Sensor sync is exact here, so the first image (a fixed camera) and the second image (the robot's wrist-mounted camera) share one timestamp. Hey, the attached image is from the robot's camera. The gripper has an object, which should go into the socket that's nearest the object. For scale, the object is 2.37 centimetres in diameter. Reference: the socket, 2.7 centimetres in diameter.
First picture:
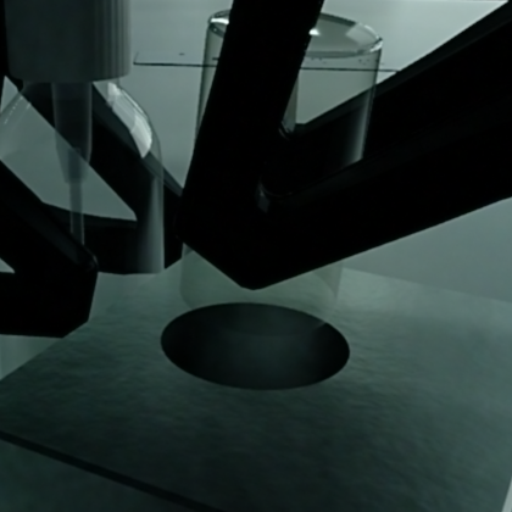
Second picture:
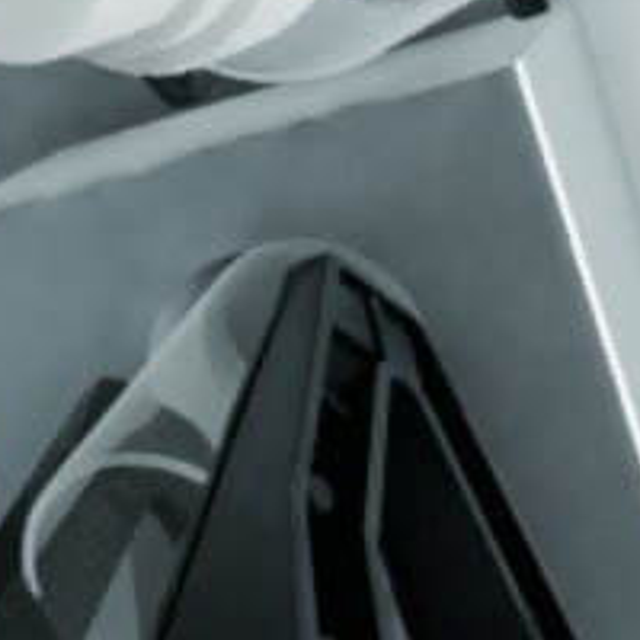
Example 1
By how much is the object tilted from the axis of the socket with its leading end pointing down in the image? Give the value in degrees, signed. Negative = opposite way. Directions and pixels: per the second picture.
-8
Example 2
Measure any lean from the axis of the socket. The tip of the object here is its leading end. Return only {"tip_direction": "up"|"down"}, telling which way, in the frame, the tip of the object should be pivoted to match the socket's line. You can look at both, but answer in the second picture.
{"tip_direction": "down"}
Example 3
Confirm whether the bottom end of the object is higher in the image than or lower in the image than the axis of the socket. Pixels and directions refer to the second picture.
Higher
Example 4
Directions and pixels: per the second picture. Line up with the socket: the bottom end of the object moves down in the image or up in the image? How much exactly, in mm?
5.2 mm down
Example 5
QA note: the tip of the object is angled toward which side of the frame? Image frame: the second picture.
Right
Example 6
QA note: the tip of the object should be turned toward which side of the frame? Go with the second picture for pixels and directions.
Left
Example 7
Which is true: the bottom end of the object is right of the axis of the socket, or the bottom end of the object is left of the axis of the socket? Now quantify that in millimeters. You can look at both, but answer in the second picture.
5.9 mm right
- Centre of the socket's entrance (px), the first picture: (254, 341)
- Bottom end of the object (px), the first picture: (256, 291)
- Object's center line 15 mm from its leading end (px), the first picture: (269, 202)
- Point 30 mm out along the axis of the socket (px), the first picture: (265, 139)
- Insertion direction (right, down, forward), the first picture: [-0.02, 0.95, 0.31]
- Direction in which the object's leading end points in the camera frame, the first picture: [-0.08, 0.90, 0.42]
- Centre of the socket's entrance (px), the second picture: (271, 378)
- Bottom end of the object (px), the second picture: (315, 349)
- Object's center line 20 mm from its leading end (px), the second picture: (246, 453)
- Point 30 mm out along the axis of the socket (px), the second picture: (169, 501)
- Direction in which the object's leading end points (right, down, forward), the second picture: [0.30, -0.29, 0.91]
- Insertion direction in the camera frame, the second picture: [0.27, -0.16, 0.95]
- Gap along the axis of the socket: 4.5 mm
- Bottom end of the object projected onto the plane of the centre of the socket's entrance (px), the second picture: (326, 335)
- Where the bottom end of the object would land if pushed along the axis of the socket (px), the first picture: (255, 318)
